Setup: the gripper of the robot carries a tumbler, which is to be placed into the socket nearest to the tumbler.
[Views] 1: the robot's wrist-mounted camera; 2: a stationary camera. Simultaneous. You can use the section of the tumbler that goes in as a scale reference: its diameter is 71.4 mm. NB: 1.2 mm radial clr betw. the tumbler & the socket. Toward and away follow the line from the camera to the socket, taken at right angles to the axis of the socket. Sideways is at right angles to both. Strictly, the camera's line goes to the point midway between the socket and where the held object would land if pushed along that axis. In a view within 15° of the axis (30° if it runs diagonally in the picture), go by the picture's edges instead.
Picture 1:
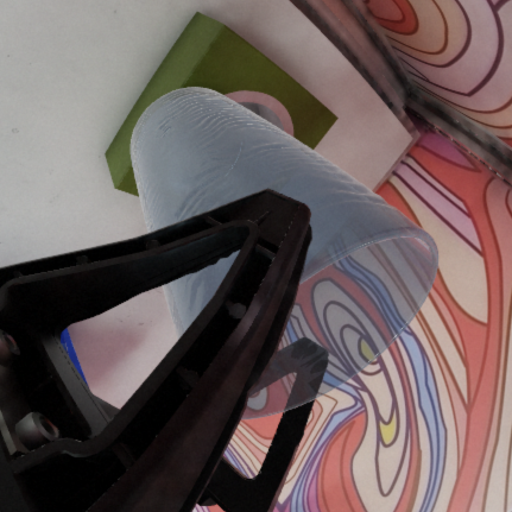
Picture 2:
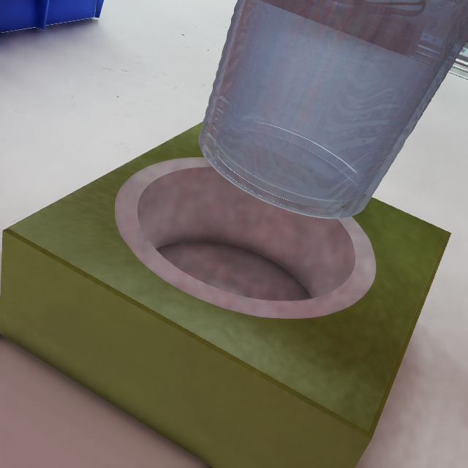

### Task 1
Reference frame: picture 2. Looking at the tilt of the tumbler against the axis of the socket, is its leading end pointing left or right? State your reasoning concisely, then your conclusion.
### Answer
Leading end at (282, 170)
50 mm back along its center line: (337, 42)
If it were straight, that would be at (325, 40)
The difference has a component of 12.9 px right
At about 3.0 px/mm, that's 12.9 / 3.0 = 4.3 mm
Its tail end leans asin(4.3 / 50) = 5° that way, so its leading end points left
Answer: Left
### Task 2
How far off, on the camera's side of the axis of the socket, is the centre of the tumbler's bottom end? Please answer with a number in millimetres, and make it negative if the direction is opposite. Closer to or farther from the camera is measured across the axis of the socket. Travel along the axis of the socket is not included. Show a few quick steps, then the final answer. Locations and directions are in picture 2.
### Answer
Picture 2: leading end at (282, 170), socket at (248, 224)
Picture 1: leading end at (189, 143), socket at (234, 155)
Let g be the gap along the axis, d the offset away from picture 2's camera, and s the offset to the right in picture 2
s ≈ 5.4 mm
In picture 2 it looks 23.4 mm out along the axis: 0.85 g + 0.53 d - 0.01 s = 23.4
In picture 1 it looks -21.7 mm out along the axis: 0.67 g - 0.62 d - 0.41 s = -21.7
Solving: g = 4.8 mm, d = 36.6 mm
Answer: -36.6
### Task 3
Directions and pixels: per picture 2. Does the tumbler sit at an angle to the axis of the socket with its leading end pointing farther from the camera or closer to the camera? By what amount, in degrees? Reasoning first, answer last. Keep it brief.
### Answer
If it were straight, the tumbler would be seen about 64° from end-on
It's seen about 68° from end-on
Its tail end leans 68 - 64 = 4° farther from the camera, so its leading end points closer to the camera
Answer: 4 degrees closer
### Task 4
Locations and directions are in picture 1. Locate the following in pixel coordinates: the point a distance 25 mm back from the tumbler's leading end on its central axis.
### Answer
(203, 163)
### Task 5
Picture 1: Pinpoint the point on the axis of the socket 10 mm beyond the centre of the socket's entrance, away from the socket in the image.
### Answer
(241, 163)
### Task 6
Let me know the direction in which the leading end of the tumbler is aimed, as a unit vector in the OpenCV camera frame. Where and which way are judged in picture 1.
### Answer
[-0.33, -0.51, 0.80]
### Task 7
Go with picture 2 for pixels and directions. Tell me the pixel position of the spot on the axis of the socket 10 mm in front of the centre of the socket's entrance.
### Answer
(256, 199)
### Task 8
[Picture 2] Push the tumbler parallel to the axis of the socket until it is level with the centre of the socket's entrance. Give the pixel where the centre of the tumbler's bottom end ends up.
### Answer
(278, 181)
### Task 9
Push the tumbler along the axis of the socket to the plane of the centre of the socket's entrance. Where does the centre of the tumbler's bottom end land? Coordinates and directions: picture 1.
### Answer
(186, 139)
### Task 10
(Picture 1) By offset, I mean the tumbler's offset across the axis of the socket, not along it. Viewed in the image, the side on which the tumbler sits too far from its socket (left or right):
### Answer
Left
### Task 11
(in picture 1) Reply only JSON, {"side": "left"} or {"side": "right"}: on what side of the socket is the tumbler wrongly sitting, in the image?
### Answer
{"side": "left"}
